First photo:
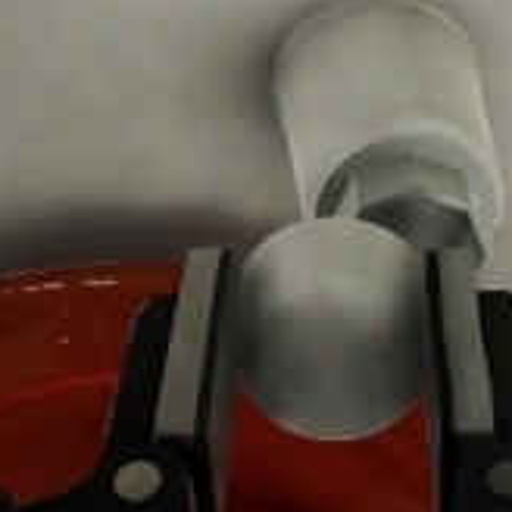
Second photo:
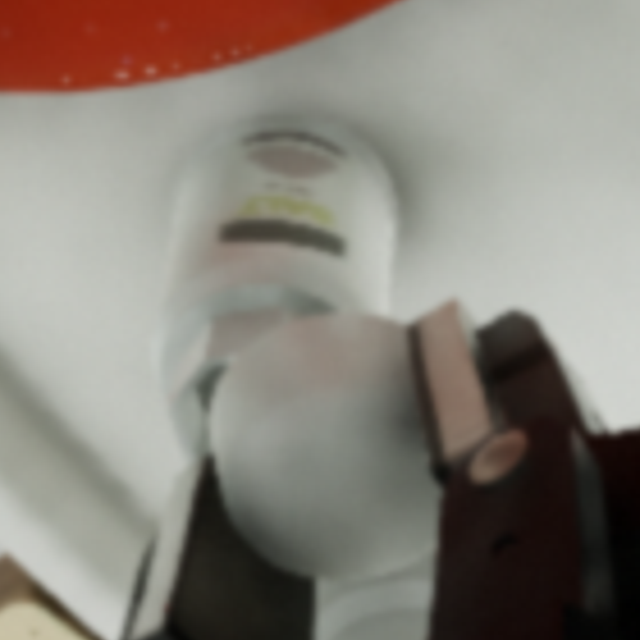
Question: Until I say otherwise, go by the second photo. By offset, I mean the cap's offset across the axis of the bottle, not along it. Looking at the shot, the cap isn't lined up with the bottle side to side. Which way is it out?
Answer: Right
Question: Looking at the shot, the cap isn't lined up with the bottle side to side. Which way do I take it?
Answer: Left
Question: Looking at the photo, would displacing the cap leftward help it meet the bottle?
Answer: Yes
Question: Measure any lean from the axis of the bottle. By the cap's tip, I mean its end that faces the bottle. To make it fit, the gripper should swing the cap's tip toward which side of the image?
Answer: Right
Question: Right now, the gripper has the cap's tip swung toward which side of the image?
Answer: Left
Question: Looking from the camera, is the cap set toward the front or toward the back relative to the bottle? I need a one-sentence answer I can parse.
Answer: It is set toward the front.
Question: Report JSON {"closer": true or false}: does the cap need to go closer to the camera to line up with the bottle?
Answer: {"closer": false}
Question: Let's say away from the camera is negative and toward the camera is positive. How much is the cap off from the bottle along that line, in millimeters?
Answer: +10 mm
